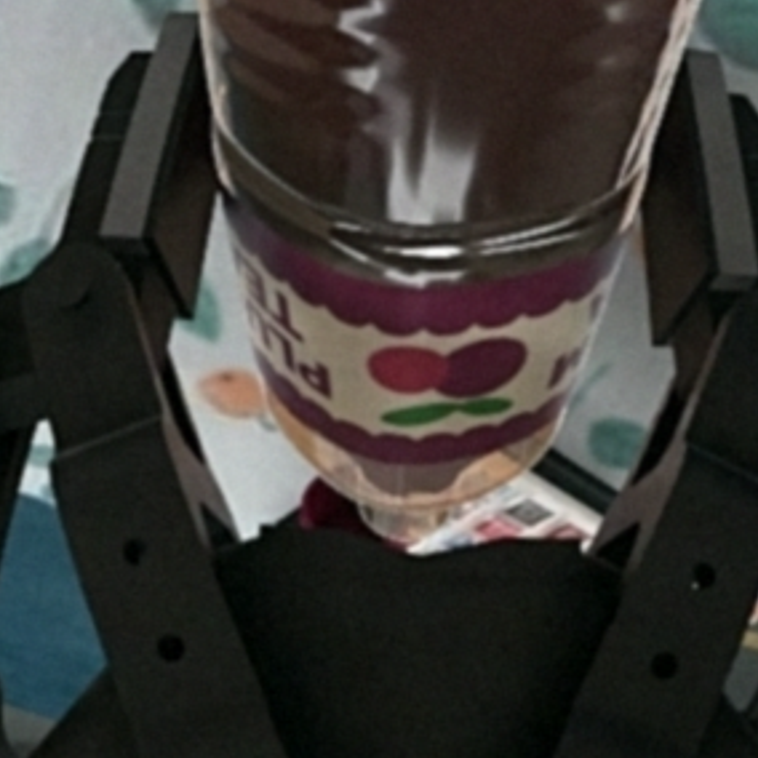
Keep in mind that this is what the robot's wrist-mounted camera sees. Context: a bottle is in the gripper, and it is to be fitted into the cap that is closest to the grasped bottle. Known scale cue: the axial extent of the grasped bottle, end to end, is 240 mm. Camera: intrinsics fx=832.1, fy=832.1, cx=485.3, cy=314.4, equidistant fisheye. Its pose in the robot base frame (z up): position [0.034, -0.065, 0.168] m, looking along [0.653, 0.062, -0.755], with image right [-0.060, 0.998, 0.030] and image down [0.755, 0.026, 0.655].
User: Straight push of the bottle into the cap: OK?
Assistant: No. Tilt the bottle's back end 12.0° away from the camera, pivoting on its leading end. Shift the bottle 14 mm left and 4 mm away from the camera. Then slide it straight in.
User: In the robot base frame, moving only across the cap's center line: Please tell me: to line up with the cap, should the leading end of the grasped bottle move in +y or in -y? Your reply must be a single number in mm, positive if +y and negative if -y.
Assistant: -14
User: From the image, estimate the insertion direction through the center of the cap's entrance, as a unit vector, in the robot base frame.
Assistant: [1.00, -0.05, 0.01]
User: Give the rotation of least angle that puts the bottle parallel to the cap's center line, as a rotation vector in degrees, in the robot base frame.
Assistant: [-1, -12, 0]
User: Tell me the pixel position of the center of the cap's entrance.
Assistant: [355, 506]
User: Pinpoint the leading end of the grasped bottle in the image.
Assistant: [406, 497]
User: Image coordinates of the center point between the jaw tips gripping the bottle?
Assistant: [439, 72]
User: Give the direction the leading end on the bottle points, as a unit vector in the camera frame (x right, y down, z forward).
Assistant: [-0.11, 0.61, 0.78]
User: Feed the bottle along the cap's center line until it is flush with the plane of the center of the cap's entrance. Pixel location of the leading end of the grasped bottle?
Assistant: [404, 520]
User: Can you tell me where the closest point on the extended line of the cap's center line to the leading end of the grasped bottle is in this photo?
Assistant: [355, 483]
